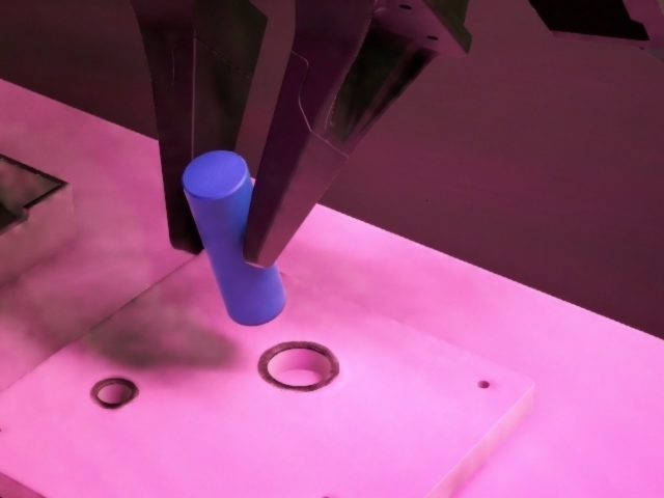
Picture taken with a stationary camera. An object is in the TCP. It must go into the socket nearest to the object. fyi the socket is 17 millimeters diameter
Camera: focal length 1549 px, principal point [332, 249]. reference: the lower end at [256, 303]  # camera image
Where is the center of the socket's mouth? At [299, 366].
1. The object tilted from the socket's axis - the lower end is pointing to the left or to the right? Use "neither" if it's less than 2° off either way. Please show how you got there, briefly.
Lower end at [256, 303]
30 mm back along its center line: [231, 227]
If it were straight, that would be at [255, 205]
The difference has a component of 23.2 px to the left
At about 4.04 px/mm, that's 23.2 / 4.04 = 5.7 mm
Its top leans asin(5.7 / 30) = 11° that way, so its lower end points to the right
So: right
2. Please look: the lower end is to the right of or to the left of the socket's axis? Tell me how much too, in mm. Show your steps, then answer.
Lower end at [256, 303], socket at [299, 366]
Gap along the axis ≈ 20.8 mm
Pushed straight in, it lands at [257, 366]
Its miss has a component of 41.9 px to the left
Scale that way ≈ 3.73 px/mm
Offset = 41.9 / 3.73 = 11.2 mm
So: 11.2 mm left
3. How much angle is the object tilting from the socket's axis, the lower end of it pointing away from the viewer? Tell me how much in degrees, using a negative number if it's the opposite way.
15
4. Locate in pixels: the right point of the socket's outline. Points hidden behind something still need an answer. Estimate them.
[331, 365]
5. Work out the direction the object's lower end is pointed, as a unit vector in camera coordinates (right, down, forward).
[0.17, 0.65, 0.74]
